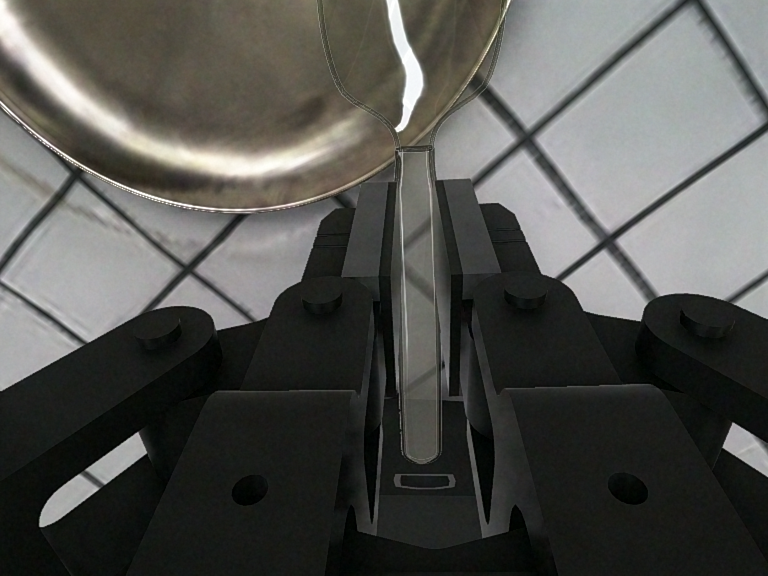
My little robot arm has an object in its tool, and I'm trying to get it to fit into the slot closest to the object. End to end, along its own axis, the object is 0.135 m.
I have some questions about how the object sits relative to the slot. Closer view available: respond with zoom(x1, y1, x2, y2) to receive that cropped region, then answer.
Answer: zoom(350, 340, 520, 510)
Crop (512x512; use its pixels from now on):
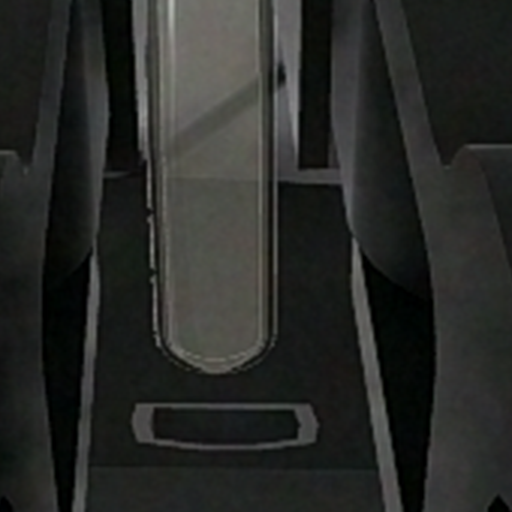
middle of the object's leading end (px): (216, 372)
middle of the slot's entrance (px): (224, 426)
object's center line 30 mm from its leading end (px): (209, 109)
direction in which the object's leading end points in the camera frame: [0.06, 0.86, 0.50]
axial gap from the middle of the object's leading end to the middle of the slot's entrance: 4.6 mm
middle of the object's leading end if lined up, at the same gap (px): (224, 387)
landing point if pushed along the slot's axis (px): (216, 411)
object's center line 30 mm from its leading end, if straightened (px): (216, 91)
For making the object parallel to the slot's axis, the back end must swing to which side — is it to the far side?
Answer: yes
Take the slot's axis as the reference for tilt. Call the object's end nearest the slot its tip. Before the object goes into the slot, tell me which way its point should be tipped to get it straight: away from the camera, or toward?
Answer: Toward
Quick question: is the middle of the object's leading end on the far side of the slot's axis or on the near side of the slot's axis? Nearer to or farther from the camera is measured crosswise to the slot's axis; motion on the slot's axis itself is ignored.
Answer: far side
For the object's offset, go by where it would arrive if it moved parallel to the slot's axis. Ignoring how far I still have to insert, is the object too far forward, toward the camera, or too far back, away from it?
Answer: It's too far back.
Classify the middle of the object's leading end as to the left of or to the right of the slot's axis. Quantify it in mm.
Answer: left, 0.7 mm
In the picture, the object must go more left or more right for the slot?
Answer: More right
